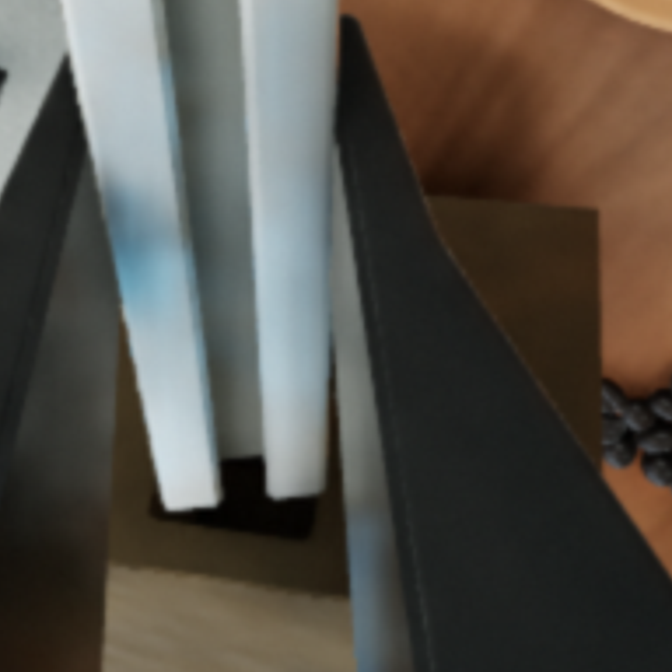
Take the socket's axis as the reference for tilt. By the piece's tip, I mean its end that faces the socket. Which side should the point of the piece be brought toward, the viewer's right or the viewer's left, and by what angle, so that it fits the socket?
The viewer's right, 4°
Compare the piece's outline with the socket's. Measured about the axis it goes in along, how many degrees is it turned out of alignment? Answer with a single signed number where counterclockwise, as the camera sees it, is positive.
+17 degrees
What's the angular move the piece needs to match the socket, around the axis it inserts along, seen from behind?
17 degrees clockwise
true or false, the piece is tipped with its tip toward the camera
false
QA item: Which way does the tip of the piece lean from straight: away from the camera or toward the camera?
The tip leans 6° away from the camera.
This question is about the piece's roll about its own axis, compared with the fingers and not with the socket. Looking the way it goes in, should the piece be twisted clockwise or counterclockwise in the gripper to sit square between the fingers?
It should be twisted clockwise in the gripper.
